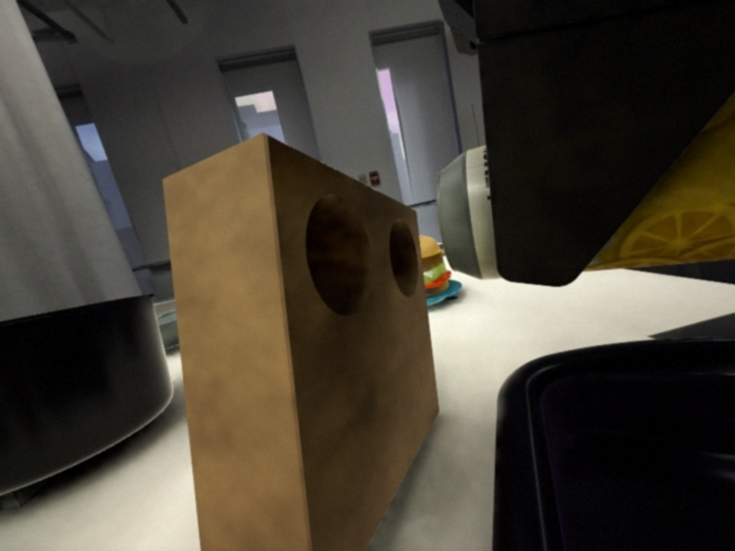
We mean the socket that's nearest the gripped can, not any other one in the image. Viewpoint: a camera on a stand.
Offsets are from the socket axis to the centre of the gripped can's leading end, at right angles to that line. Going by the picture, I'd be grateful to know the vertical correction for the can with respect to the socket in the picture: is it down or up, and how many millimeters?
Down, 3.8 mm
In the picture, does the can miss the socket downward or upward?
It misses upward in the picture.
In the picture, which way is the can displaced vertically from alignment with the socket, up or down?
Up
